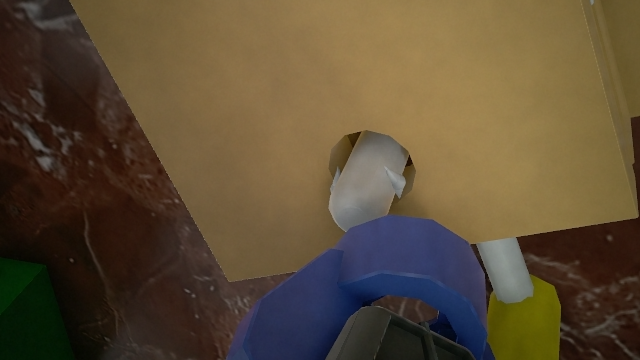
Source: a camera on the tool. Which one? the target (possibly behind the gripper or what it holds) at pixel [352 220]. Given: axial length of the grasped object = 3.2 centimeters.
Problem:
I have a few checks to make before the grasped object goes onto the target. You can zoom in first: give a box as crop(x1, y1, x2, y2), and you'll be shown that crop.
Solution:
crop(230, 50, 540, 360)
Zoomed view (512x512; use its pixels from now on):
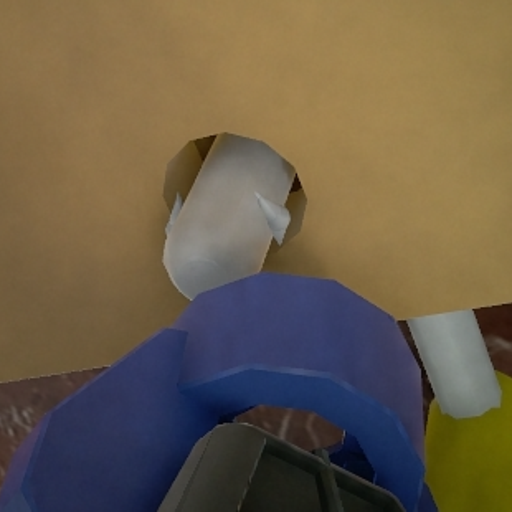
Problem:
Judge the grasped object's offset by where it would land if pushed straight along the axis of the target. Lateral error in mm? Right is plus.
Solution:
9.6 mm
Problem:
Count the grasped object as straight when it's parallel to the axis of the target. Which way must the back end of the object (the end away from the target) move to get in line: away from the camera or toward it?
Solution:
Away from the camera
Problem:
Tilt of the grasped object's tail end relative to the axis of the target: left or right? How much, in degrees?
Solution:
Right, 6.7°
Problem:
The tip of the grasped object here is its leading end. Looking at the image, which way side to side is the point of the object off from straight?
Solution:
Left
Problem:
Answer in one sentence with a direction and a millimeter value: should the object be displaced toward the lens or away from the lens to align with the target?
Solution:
It should be displaced 2.7 mm away from the lens.
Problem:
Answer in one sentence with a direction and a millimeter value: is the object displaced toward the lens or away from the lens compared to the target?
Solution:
It is displaced 2.7 mm toward the lens.
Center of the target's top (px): (202, 282)
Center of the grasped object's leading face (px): (286, 377)
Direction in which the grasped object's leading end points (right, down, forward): [0.15, -0.52, 0.84]
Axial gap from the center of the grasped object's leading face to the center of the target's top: 11.3 mm
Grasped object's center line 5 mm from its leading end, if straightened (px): (274, 418)
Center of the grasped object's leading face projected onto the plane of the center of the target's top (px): (310, 296)
